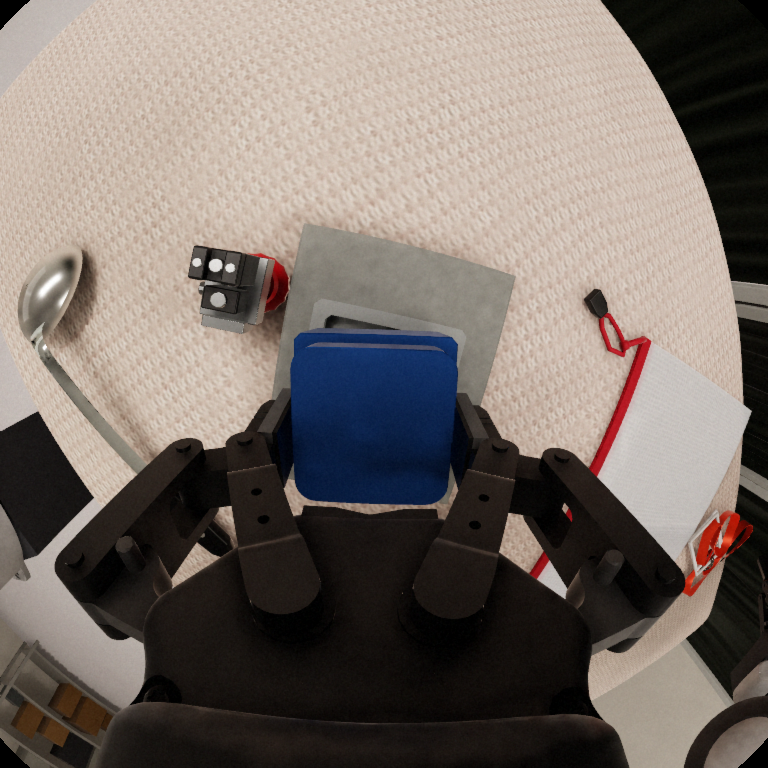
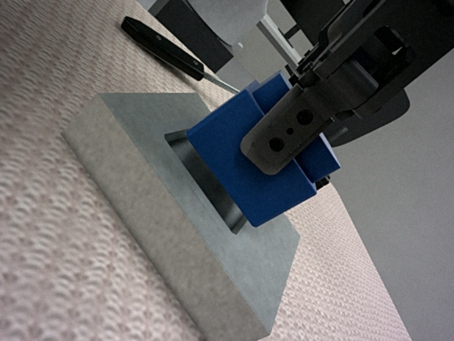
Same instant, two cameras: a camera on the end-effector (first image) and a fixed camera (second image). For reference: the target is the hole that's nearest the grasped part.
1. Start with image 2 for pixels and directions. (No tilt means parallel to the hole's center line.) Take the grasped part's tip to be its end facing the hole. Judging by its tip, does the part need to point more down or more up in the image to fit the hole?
down
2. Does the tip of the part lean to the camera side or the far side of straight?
It leans to the camera side, by 5°.
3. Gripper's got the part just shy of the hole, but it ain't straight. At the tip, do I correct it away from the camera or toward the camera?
Away
